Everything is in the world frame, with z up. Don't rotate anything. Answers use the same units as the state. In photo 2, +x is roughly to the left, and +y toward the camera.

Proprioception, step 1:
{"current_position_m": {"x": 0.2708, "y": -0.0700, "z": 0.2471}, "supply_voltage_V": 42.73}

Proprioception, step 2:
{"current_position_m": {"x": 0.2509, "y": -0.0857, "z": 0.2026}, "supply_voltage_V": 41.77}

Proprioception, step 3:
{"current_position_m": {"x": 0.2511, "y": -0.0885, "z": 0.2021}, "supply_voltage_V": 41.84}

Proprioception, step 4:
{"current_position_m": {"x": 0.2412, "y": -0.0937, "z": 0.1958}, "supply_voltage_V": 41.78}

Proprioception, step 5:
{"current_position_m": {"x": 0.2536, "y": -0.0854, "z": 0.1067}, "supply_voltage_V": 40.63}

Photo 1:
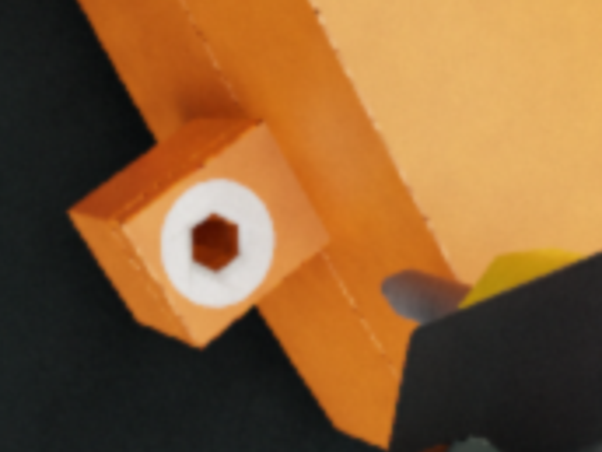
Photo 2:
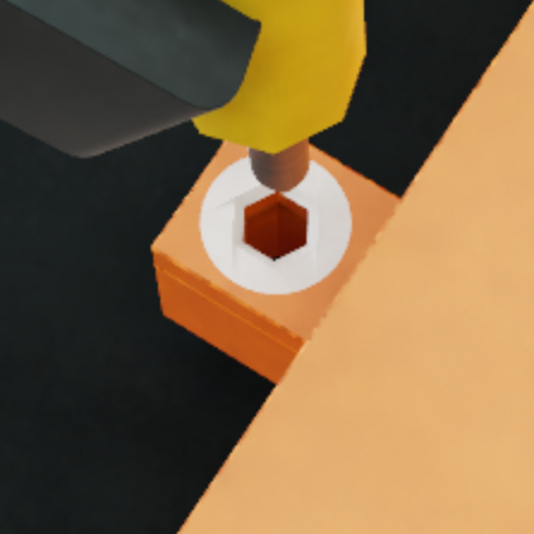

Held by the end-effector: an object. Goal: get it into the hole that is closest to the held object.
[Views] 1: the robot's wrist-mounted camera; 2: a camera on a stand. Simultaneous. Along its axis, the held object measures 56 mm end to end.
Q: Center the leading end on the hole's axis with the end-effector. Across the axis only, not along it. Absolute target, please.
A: {"x": 0.2545, "y": -0.0920, "z": 0.1067}
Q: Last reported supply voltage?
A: 40.63 V
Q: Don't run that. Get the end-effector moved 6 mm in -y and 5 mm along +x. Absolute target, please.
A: {"x": 0.2586, "y": -0.0914, "z": 0.1067}
